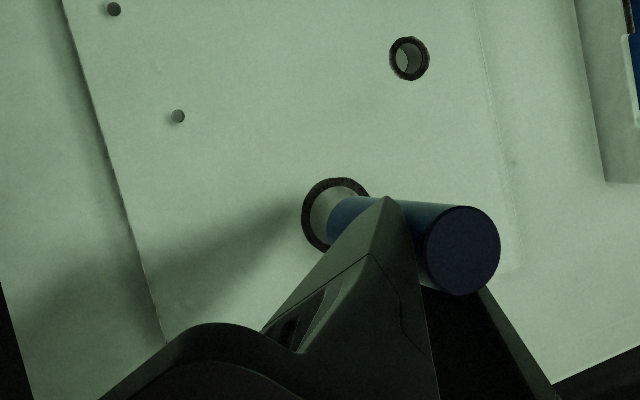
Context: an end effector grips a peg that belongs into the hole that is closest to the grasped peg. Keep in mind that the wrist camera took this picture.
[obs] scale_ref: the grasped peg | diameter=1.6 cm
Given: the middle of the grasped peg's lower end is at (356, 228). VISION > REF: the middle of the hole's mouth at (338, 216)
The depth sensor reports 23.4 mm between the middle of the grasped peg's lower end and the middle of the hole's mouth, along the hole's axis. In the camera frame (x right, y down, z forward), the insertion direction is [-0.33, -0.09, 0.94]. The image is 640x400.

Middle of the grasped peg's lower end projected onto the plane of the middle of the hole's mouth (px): (324, 217)
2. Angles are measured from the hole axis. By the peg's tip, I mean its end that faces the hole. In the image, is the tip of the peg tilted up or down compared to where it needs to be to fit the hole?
down
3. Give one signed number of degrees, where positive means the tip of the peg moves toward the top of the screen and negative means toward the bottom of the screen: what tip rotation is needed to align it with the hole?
3
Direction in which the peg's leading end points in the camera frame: [-0.33, -0.04, 0.94]
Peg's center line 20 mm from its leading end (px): (391, 235)
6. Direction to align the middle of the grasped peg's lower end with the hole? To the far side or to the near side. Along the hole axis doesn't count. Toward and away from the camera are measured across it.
Far side
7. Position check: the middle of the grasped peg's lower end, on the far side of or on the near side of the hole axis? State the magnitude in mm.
4 mm to the near side
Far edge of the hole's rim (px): (365, 225)
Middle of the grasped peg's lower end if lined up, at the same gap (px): (372, 226)
